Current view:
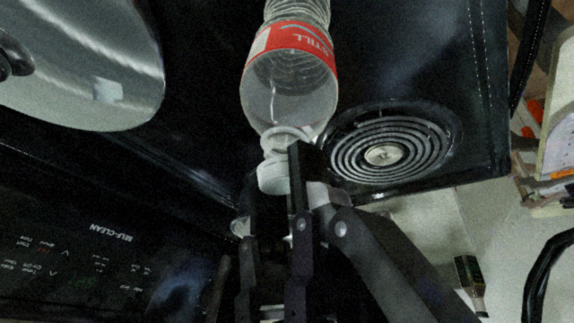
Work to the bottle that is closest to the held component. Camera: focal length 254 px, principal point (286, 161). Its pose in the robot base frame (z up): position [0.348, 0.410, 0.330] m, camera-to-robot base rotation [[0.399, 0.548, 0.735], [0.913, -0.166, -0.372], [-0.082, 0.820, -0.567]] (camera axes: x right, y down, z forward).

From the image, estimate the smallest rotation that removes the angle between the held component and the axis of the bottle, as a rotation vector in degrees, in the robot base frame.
[8, -12, 0]

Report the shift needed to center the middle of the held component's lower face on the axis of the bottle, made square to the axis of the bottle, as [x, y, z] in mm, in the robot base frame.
[-0.4, 1.0, 0.0]

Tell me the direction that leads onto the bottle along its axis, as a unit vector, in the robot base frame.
[0.00, 0.00, -1.00]

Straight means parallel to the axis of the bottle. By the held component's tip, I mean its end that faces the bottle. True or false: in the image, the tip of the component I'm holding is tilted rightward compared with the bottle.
False

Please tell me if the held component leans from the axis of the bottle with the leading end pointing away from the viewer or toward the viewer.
Toward

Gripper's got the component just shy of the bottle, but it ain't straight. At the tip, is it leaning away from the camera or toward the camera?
Toward

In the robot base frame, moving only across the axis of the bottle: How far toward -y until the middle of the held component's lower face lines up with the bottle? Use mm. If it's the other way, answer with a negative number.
-1.0
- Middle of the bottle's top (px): (284, 158)
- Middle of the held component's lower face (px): (281, 167)
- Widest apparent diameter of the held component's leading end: 51 px
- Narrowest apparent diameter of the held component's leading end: 23 px
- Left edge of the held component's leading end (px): (255, 169)
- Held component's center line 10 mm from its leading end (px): (284, 183)
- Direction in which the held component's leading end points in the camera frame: [-0.13, -0.88, 0.45]
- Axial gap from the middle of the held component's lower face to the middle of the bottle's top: 5.2 mm
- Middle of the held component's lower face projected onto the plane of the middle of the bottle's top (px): (282, 159)
